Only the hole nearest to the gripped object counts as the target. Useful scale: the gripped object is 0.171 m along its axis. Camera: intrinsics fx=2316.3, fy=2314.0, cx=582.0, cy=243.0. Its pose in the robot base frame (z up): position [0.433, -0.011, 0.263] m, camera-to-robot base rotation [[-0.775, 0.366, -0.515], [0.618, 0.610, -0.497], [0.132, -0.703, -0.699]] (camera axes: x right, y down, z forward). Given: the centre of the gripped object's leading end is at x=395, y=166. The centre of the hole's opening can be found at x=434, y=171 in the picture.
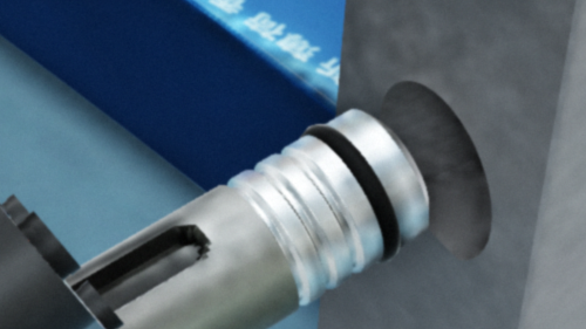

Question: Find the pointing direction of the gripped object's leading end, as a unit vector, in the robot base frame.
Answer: [-0.98, -0.01, 0.18]

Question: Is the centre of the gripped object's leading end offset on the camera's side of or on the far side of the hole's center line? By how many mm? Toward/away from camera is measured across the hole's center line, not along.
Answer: Camera's side, 3 mm

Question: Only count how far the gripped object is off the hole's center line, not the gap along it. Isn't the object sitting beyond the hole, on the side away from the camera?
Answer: No

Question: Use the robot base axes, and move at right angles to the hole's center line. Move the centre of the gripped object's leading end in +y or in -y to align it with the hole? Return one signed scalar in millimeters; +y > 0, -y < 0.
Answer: 0

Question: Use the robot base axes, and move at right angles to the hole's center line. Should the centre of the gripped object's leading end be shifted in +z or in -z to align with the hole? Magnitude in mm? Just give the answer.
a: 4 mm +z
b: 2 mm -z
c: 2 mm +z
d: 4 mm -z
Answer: d

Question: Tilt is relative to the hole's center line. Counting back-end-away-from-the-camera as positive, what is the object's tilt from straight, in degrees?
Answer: 7.9 degrees

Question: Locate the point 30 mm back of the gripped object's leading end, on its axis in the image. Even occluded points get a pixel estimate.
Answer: x=186, y=291

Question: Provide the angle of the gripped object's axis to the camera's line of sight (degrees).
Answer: 70.5°

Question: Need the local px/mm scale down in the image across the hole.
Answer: 8.1

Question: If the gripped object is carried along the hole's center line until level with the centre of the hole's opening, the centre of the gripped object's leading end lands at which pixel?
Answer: x=437, y=148

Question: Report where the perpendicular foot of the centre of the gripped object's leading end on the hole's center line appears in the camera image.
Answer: x=392, y=189

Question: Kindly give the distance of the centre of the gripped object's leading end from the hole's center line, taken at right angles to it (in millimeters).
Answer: 4 mm

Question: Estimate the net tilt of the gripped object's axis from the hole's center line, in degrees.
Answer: 10.7°
